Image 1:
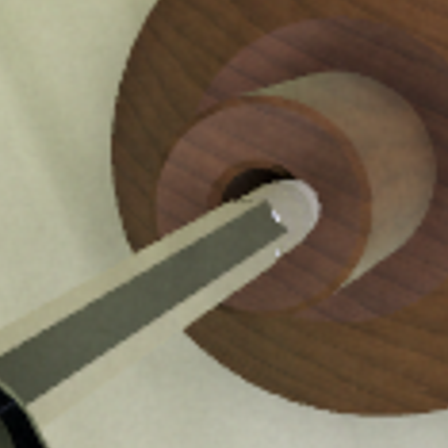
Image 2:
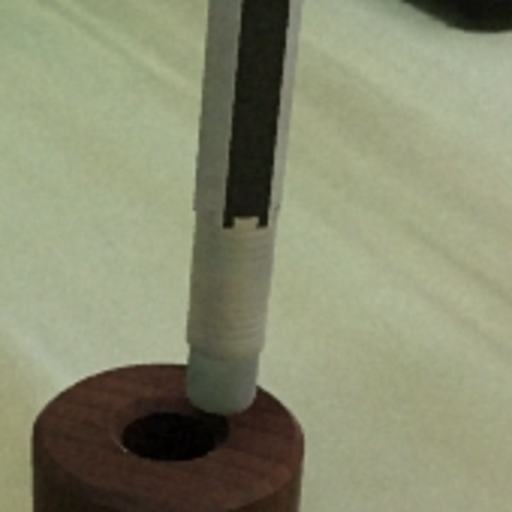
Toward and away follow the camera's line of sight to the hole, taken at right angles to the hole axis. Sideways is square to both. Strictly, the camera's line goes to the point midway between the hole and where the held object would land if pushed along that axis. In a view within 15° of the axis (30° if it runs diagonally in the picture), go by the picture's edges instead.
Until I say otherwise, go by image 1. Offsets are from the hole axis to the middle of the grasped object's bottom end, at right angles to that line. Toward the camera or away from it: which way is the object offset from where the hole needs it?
Toward

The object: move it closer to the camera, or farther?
Farther

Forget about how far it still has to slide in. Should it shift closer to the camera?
No
